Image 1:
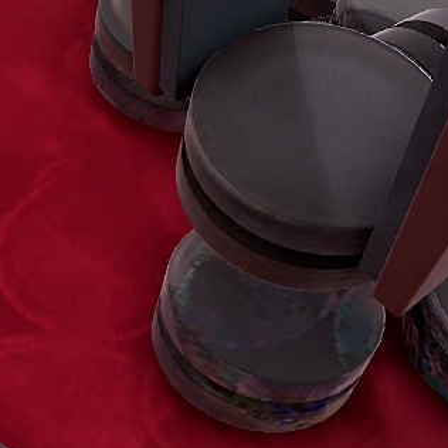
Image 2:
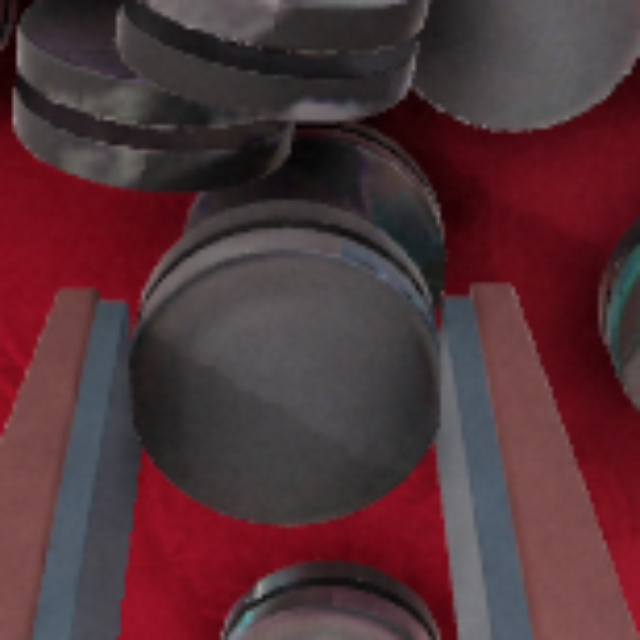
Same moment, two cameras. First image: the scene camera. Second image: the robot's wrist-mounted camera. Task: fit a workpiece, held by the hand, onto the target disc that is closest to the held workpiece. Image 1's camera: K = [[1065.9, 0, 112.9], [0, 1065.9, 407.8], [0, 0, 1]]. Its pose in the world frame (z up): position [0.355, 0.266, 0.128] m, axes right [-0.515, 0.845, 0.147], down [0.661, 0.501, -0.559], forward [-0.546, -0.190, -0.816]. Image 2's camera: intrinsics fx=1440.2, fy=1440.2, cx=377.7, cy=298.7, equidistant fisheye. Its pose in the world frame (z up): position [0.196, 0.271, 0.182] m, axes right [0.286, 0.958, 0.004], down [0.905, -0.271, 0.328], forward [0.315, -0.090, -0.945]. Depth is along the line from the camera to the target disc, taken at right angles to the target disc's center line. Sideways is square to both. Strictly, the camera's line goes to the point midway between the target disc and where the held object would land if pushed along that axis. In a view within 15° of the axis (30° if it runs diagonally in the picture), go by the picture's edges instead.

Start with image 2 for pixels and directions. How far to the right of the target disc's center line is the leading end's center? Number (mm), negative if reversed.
-1.8
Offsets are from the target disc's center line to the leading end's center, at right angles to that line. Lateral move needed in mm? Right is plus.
1.8 mm
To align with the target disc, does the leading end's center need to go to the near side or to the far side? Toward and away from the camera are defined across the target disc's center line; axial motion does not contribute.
Near side
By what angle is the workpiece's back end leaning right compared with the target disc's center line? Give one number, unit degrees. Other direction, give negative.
+4
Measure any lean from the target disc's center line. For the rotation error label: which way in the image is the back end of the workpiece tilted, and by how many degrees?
Right, 4°
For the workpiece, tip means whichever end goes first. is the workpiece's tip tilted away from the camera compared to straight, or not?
no
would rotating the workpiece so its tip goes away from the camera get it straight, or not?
yes
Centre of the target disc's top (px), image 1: [277, 291]
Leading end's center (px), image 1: [299, 187]
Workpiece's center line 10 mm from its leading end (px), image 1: [320, 135]
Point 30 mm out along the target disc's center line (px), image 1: [343, 134]
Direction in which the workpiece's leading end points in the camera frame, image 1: [-0.09, 0.46, 0.88]
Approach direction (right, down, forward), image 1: [-0.15, 0.56, 0.82]
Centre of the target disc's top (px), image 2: [312, 267]
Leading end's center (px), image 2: [285, 337]
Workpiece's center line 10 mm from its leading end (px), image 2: [286, 381]
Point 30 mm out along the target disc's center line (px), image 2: [300, 357]
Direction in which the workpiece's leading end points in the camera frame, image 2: [-0.06, -0.44, 0.90]
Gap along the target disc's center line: 20.0 mm
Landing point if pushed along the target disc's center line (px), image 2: [295, 279]
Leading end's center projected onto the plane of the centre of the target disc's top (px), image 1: [260, 287]
